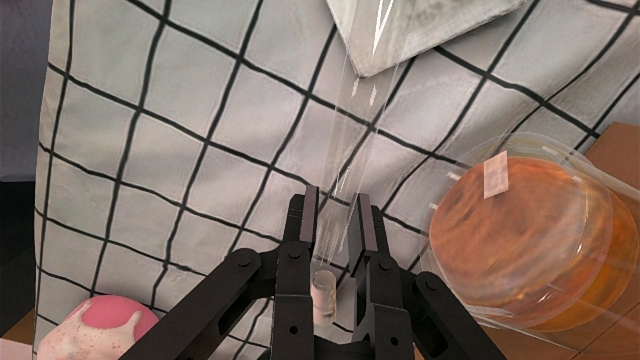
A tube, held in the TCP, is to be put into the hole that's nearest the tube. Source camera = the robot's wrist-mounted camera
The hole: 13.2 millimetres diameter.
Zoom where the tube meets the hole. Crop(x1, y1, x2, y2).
crop(250, 170, 410, 330)
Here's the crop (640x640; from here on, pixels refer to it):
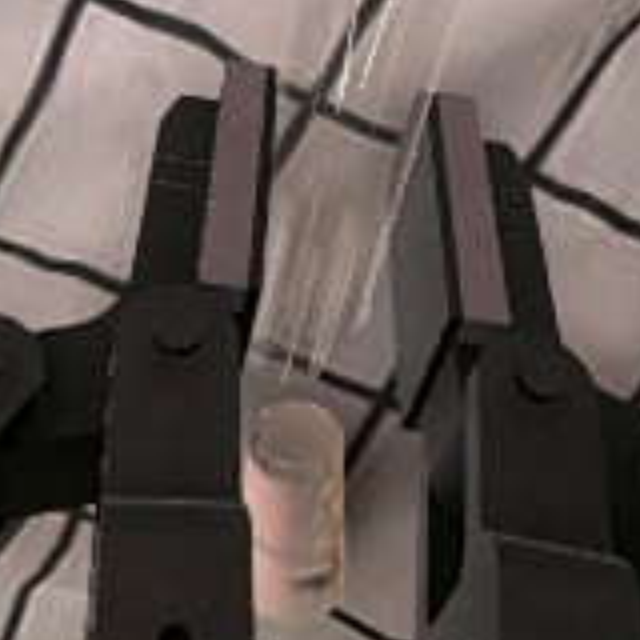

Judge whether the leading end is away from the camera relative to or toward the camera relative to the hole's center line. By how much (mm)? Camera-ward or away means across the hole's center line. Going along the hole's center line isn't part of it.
Toward, 2.9 mm

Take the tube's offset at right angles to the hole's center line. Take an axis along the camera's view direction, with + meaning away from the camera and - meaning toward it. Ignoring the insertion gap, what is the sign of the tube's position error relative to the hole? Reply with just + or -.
-

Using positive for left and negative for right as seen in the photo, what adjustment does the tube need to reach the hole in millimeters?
-3.3 mm

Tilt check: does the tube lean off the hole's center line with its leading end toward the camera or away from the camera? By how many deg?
Away, 12°

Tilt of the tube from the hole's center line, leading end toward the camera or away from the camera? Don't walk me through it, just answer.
Away
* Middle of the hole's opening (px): (298, 432)
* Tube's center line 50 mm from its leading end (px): (347, 106)
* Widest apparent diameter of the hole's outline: 83 px
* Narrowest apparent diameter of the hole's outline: 59 px
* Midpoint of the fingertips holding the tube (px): (335, 164)
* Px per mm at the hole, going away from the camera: 4.5
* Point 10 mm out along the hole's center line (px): (303, 383)
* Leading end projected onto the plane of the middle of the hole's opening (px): (276, 443)
